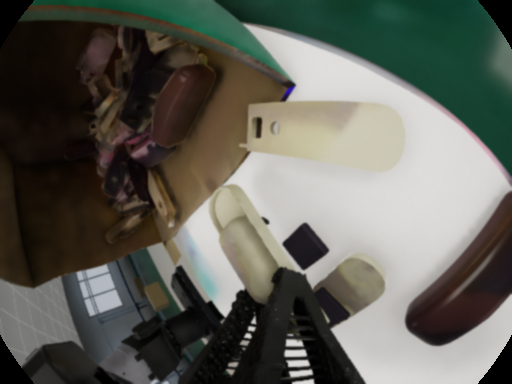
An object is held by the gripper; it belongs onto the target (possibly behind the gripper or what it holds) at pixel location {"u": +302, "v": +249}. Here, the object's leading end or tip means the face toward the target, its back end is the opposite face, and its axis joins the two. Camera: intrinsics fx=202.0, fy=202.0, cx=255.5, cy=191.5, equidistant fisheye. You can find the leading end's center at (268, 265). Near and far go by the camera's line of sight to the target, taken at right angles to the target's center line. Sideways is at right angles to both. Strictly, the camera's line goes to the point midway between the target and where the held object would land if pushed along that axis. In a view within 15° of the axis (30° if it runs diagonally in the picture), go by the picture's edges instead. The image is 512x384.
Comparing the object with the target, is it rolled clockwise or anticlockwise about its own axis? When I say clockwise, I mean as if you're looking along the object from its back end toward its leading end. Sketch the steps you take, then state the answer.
Across its leading end, its midline runs from (222, 191) to (315, 334)
Matched to the target, that would run from (218, 198) to (323, 332)
So it's rolled about 7° clockwise
Answer: Clockwise

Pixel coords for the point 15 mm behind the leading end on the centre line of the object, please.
(250, 277)

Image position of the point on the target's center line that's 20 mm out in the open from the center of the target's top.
(285, 261)

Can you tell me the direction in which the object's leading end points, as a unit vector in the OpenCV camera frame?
[0.68, -0.19, 0.71]

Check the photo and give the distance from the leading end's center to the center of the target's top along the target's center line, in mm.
33.3 mm

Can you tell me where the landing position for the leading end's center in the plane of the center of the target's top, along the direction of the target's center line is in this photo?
(298, 244)
